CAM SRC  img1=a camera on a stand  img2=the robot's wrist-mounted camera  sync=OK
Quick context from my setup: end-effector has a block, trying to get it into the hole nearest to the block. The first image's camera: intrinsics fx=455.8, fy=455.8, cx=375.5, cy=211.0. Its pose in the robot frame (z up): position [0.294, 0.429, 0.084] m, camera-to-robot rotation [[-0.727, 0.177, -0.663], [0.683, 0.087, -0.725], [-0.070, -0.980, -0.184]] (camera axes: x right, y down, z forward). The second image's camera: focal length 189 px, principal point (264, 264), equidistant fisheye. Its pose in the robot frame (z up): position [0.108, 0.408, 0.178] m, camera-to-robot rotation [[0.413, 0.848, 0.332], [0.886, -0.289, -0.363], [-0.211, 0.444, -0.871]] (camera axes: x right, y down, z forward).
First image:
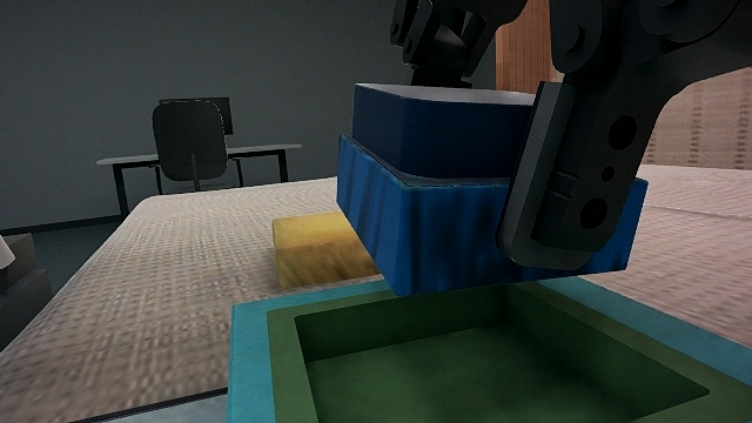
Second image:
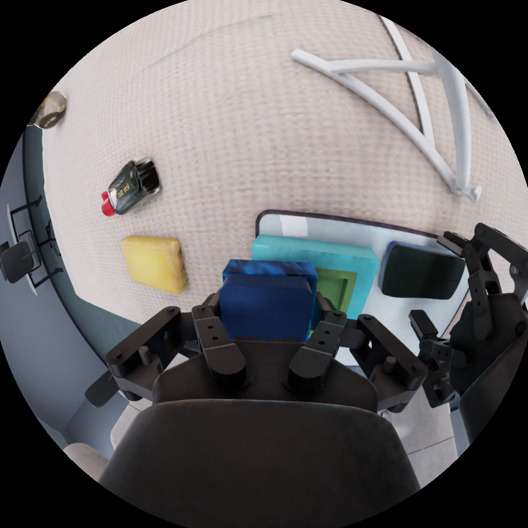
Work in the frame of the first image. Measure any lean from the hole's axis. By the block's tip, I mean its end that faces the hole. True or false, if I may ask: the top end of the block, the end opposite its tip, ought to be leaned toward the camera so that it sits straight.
False

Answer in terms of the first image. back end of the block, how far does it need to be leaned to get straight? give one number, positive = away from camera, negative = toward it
+6°

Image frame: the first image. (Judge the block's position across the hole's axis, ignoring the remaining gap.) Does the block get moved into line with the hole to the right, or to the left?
left

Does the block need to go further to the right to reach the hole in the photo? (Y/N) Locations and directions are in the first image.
N

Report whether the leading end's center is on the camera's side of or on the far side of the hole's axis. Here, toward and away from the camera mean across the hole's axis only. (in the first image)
Far side

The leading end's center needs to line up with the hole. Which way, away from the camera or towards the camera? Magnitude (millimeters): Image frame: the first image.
37.9 mm towards

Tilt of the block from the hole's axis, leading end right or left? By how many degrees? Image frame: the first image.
9° left

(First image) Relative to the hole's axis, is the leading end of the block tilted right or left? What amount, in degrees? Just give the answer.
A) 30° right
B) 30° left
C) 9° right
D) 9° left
D
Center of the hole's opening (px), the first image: (456, 349)
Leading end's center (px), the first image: (460, 233)
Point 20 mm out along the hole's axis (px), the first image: (453, 264)
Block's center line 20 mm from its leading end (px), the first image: (469, 168)
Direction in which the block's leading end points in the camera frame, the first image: [-0.06, 0.95, 0.31]
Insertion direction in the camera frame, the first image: [0.07, 0.98, 0.18]
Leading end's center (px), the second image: (270, 296)
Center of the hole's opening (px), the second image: (306, 305)
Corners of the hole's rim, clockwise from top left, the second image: (272, 269), (350, 279), (333, 332), (268, 324)
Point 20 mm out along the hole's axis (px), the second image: (305, 319)
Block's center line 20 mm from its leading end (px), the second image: (270, 310)
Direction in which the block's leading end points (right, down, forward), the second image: [0.04, -0.38, 0.93]
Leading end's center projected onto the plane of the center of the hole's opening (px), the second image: (273, 284)
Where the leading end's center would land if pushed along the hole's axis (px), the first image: (462, 289)
